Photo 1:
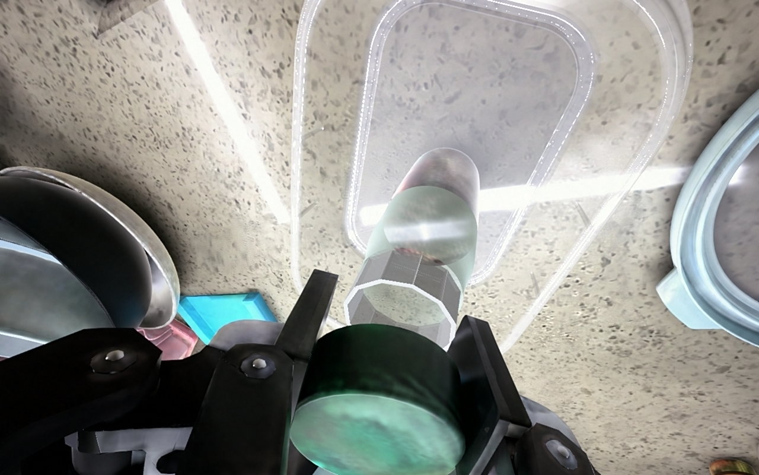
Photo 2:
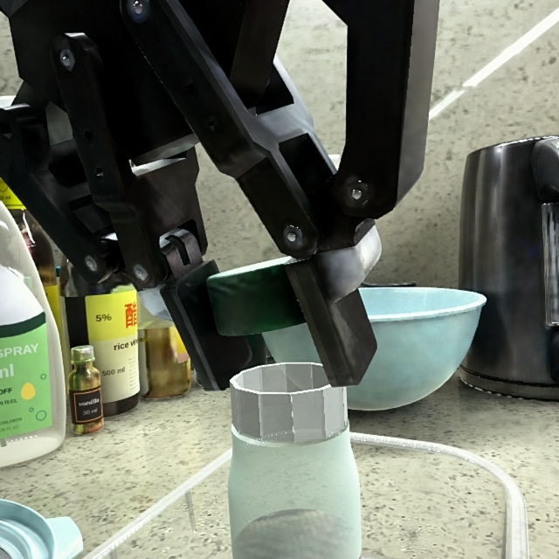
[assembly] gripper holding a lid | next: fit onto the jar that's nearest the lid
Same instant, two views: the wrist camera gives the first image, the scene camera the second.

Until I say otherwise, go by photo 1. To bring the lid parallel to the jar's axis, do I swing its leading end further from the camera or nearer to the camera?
nearer

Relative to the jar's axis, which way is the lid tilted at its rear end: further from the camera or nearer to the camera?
nearer

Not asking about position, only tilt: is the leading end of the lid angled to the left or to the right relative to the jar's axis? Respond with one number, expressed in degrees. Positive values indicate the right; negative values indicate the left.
-9

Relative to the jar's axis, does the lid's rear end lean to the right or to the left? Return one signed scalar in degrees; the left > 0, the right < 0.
-9
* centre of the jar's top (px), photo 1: [397, 323]
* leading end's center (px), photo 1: [381, 377]
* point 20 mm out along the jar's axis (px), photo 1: [379, 381]
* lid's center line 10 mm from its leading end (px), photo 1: [376, 414]
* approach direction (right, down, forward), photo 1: [0.28, -0.56, 0.78]
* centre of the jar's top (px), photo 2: [287, 376]
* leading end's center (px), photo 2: [283, 317]
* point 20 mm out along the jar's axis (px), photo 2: [284, 313]
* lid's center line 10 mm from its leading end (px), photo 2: [275, 286]
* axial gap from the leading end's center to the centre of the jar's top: 18.8 mm
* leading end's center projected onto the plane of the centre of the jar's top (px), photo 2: [286, 376]
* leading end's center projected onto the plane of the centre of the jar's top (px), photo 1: [398, 323]

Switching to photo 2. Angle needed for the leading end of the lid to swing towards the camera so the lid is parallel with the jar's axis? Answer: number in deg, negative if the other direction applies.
1
